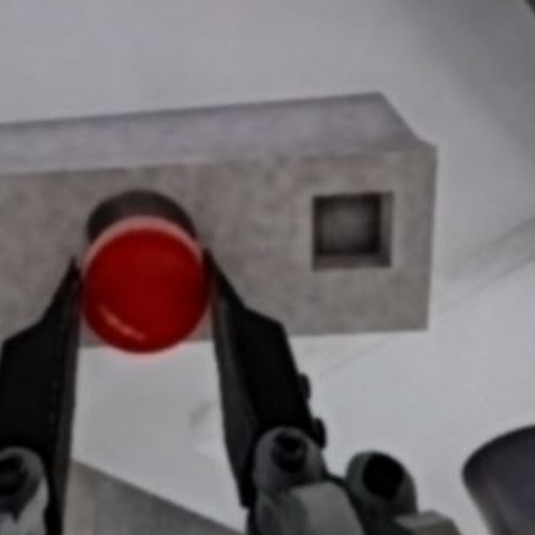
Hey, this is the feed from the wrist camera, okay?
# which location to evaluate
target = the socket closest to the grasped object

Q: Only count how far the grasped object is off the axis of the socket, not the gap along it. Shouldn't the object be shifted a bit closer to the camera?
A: Yes
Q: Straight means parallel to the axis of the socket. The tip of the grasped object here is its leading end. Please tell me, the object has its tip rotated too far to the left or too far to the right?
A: Too far to the left.
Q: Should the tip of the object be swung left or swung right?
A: It should be swung right.
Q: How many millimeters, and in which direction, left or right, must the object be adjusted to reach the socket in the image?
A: 2.8 mm, left
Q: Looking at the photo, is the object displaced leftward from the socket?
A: No
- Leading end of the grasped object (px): (143, 271)
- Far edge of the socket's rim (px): (128, 295)
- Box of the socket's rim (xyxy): [81, 188, 196, 295]
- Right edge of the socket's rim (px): (195, 254)
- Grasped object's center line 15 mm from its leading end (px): (145, 296)
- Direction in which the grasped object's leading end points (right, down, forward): [-0.10, -0.24, 0.97]
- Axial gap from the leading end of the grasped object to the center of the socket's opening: 13.4 mm
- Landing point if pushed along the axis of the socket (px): (147, 251)
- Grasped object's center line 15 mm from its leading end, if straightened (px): (139, 297)
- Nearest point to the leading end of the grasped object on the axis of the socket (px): (134, 262)
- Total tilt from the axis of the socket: 5.6°
